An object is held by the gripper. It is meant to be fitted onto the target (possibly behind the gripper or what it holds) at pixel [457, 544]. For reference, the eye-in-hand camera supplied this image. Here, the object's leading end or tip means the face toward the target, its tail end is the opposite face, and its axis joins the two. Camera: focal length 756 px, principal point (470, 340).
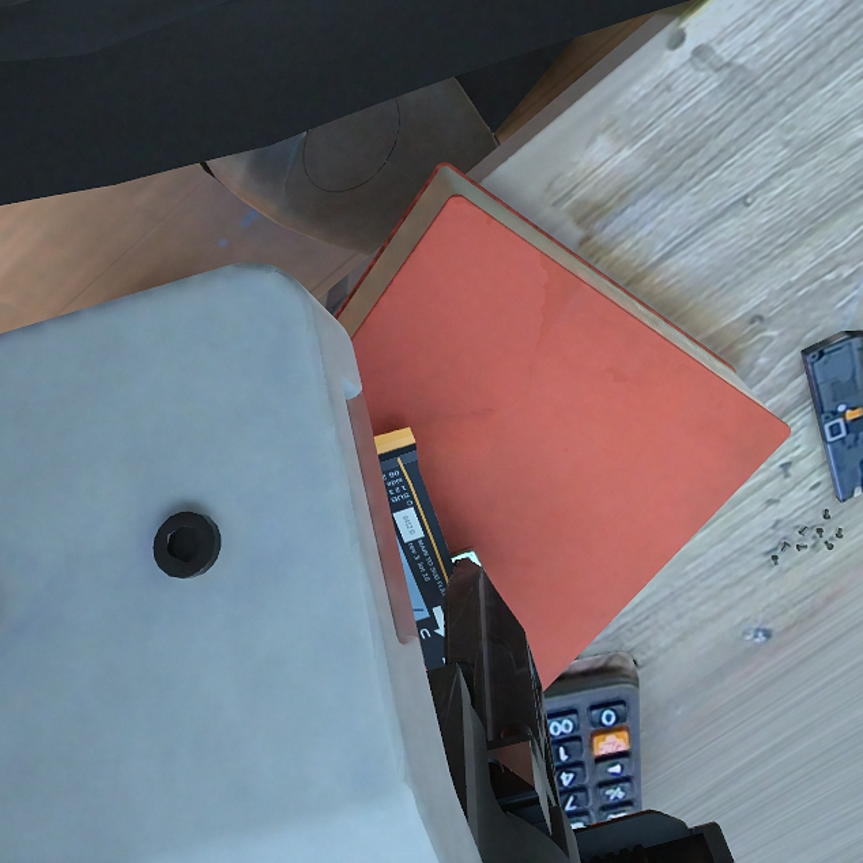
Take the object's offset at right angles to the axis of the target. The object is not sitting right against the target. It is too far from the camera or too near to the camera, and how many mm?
Too near to the camera, by 1 mm.

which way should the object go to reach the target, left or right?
right

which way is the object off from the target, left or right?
left
